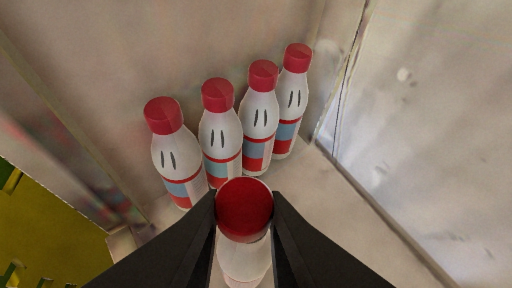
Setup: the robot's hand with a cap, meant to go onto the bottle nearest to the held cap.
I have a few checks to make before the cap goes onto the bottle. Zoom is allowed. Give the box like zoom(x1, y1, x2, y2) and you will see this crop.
zoom(160, 158, 290, 288)
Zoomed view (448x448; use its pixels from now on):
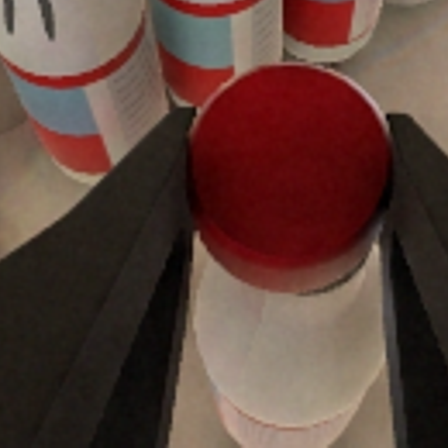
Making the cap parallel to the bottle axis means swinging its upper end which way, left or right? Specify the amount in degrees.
0°
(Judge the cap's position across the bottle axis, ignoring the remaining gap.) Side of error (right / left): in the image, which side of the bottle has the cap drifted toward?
Left
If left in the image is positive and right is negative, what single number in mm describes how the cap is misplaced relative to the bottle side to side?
+2.8 mm
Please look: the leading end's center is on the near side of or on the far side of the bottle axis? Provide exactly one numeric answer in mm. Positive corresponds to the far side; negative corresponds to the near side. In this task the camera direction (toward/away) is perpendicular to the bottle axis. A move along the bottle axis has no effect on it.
-4.0
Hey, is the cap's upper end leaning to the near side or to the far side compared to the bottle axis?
near side
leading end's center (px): (289, 189)
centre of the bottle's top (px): (306, 223)
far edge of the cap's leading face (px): (299, 96)
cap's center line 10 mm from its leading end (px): (290, 167)
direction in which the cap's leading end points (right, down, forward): [-0.05, 0.49, 0.87]
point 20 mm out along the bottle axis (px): (312, 176)
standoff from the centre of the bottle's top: 24.9 mm
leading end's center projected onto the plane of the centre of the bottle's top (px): (285, 247)
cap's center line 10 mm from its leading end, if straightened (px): (291, 160)
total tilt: 5°
